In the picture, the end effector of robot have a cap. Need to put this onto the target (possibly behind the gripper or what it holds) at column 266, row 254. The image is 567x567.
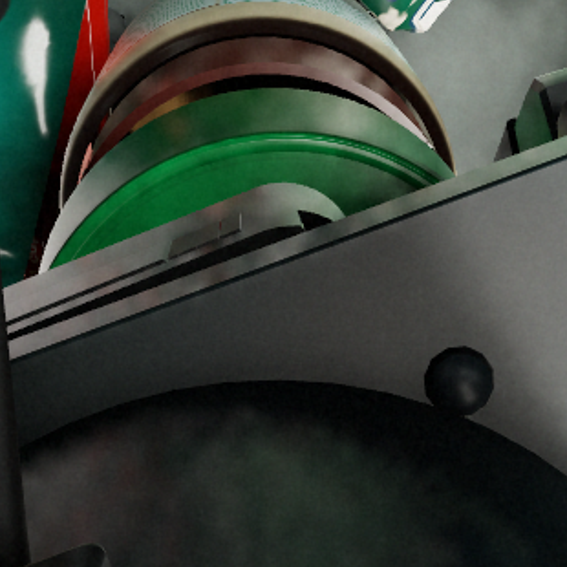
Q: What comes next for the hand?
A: Shift the cap 6.8 mm closer to the camera. Then slide it straight on.
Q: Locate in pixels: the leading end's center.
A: [270, 307]
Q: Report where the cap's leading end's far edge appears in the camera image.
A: [287, 506]
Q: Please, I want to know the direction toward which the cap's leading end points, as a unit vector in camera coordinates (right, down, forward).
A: [-0.15, -0.24, 0.96]
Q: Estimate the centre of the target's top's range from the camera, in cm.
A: 18.1 cm
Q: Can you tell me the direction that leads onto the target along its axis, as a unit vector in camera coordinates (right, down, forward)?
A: [-0.12, -0.23, 0.97]
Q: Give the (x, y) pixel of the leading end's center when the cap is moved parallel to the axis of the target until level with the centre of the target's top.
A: [269, 297]
